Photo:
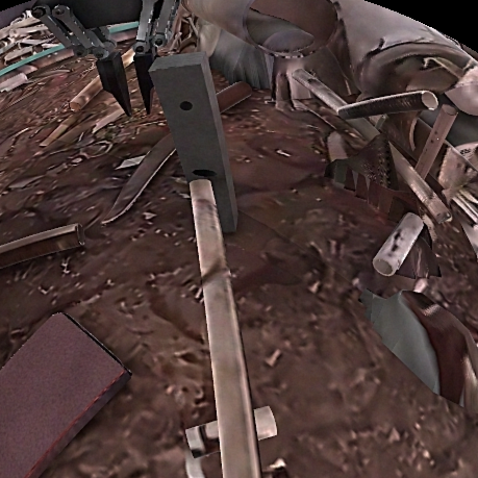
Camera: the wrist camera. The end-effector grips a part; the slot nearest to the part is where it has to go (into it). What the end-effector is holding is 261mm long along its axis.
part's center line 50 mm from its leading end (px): (206, 217)
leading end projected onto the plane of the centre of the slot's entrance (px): (201, 172)
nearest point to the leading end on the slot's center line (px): (202, 182)

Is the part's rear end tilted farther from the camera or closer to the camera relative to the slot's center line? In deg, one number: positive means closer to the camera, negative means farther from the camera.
16

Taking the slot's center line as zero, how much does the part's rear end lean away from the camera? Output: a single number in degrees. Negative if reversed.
-16
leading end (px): (199, 182)

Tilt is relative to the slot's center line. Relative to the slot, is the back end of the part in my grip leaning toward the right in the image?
Yes

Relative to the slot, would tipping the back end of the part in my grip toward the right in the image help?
No
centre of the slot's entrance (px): (204, 173)
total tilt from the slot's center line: 18°
